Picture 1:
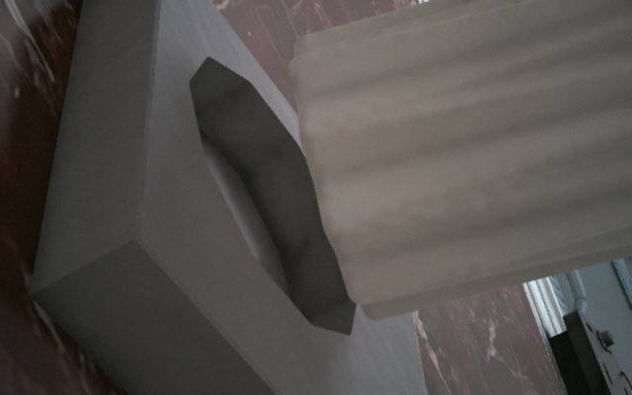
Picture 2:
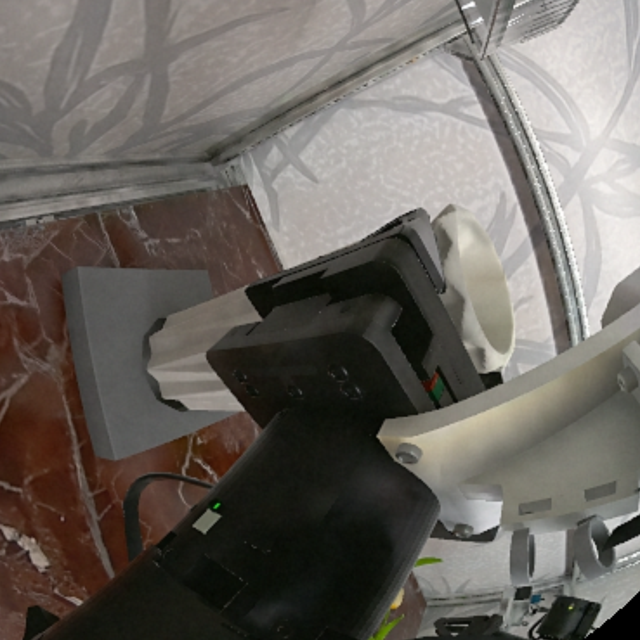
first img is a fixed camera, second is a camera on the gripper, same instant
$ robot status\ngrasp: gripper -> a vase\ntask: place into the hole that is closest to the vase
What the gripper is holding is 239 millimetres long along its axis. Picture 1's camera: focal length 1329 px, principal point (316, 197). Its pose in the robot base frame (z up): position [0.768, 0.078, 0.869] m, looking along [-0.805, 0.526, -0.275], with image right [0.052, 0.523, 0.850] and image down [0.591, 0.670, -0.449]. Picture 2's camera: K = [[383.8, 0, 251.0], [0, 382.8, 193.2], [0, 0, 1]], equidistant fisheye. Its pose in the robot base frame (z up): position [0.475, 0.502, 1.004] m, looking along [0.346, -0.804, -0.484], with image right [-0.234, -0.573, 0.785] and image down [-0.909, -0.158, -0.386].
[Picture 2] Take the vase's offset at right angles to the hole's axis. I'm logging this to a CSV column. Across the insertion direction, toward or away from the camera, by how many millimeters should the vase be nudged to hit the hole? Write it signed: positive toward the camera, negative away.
-4
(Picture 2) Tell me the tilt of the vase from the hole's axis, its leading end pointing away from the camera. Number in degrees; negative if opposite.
15
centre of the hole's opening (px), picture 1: (279, 194)
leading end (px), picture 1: (328, 181)
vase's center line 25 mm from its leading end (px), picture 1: (414, 158)
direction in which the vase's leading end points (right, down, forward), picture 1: [-0.96, 0.25, 0.14]
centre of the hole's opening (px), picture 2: (182, 361)
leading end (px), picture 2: (190, 360)
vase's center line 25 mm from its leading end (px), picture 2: (206, 357)
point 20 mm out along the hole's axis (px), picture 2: (198, 359)
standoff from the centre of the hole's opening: 14 mm
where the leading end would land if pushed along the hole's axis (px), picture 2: (179, 362)
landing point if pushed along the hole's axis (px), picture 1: (285, 204)
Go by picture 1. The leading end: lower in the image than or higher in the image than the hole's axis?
lower
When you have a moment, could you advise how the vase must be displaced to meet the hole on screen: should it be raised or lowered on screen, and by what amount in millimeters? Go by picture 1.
Raised, 3 mm
